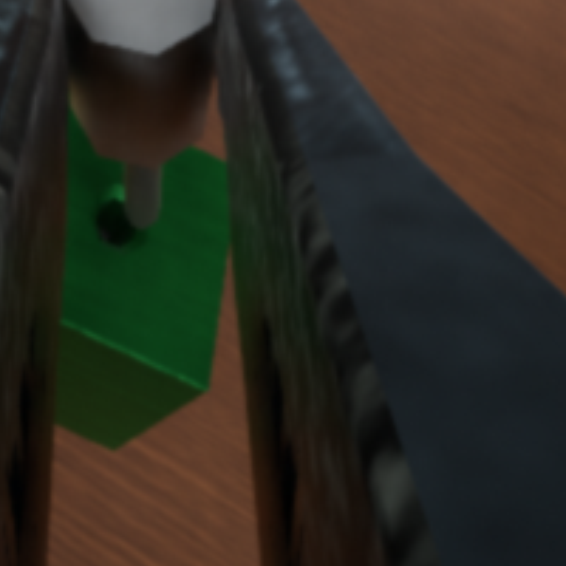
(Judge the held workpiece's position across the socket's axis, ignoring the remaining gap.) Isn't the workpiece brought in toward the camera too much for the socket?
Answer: Yes
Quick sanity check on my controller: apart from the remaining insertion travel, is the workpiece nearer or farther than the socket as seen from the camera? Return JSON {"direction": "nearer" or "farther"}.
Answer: {"direction": "nearer"}
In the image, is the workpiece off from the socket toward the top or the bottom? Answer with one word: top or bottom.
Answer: bottom
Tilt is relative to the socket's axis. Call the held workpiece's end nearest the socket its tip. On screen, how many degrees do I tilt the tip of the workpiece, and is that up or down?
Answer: 16°, up
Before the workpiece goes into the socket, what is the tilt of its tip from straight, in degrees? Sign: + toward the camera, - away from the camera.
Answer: -19°
